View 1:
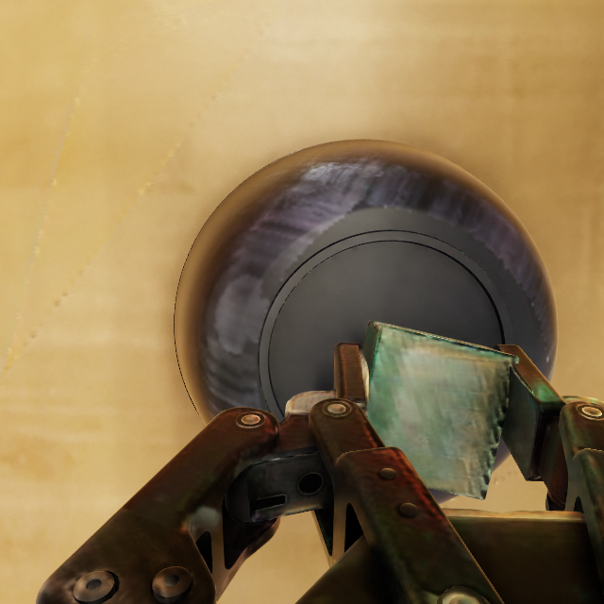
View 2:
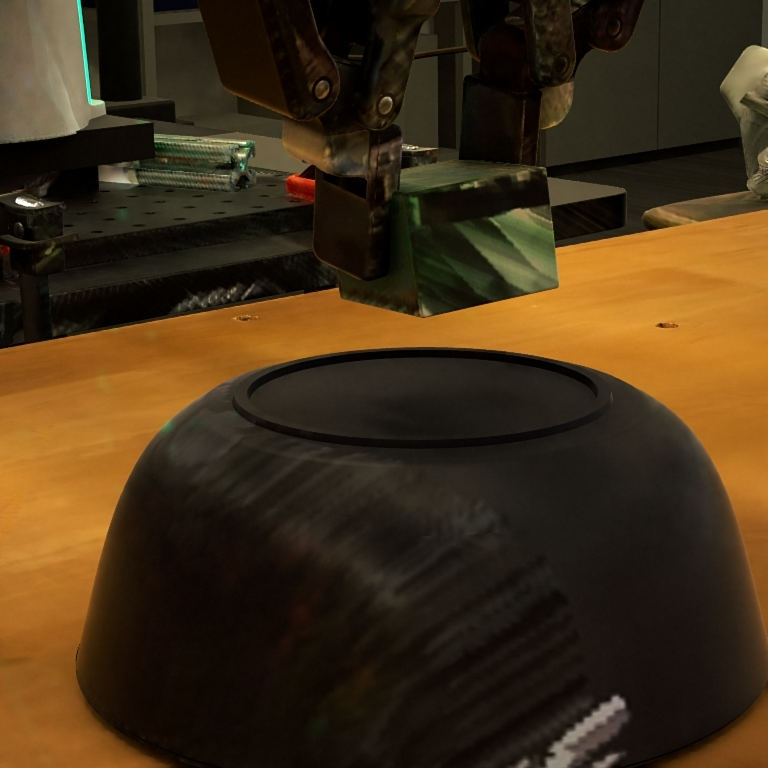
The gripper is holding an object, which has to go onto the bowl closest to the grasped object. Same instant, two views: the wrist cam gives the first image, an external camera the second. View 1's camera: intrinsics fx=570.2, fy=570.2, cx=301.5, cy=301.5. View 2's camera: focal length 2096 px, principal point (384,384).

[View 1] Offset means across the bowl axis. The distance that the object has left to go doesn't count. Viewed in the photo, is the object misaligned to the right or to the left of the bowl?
Right
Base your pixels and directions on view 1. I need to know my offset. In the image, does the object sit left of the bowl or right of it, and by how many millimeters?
Right of it, 4.9 mm
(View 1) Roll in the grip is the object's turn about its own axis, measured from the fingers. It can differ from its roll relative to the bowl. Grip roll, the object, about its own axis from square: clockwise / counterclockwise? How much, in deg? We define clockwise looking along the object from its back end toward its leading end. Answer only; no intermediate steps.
Clockwise, 11 deg
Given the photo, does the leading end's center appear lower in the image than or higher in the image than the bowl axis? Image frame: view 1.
Lower
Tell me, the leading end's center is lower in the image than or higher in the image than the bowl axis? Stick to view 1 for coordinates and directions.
Lower
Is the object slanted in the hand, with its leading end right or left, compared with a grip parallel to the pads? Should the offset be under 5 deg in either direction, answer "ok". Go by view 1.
ok
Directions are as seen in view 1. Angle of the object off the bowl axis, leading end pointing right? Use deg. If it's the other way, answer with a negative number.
3
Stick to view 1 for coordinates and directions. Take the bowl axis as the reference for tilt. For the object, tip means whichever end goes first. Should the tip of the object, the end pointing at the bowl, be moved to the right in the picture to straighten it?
No
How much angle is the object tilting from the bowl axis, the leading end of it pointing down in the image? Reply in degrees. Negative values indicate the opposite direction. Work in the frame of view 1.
5
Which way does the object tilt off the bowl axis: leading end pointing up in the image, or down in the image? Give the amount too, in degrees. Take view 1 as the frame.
Down, 5 deg
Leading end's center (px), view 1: (413,394)
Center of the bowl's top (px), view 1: (383,359)
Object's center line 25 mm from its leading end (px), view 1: (429,413)
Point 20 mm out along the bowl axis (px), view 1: (394,374)
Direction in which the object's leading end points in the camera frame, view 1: [0.02, -0.05, 1.00]
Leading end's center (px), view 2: (448,294)
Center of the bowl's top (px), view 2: (419,397)
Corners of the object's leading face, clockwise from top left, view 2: (339,300), (473,271), (561,288), (420,319)
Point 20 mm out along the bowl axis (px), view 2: (418,316)
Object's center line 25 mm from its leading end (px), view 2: (436,189)
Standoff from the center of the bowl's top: 25.4 mm
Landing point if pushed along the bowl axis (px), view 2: (448,398)
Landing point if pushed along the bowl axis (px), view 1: (396,372)
